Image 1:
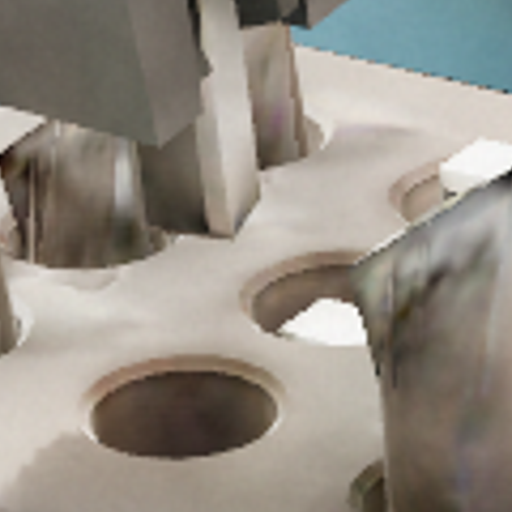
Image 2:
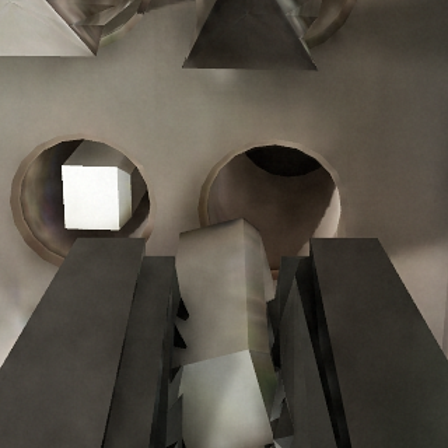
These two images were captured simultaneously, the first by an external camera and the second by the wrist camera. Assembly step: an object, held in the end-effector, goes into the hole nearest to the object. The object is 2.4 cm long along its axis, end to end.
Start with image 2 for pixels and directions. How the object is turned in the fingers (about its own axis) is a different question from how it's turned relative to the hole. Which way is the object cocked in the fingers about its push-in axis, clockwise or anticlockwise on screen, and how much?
anticlockwise, 15°
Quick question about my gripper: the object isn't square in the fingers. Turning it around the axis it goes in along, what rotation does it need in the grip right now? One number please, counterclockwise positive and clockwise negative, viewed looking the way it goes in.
-15°
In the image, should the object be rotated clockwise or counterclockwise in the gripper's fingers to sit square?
clockwise
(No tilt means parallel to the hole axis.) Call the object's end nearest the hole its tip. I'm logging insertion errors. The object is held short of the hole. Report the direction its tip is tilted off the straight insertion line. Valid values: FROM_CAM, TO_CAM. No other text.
FROM_CAM
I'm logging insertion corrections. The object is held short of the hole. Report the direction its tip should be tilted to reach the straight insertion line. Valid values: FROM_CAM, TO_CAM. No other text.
TO_CAM
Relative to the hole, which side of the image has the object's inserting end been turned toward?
Left
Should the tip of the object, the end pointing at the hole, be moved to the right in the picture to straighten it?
Yes
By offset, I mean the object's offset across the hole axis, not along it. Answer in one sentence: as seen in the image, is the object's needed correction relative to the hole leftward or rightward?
Its needed correction is rightward.
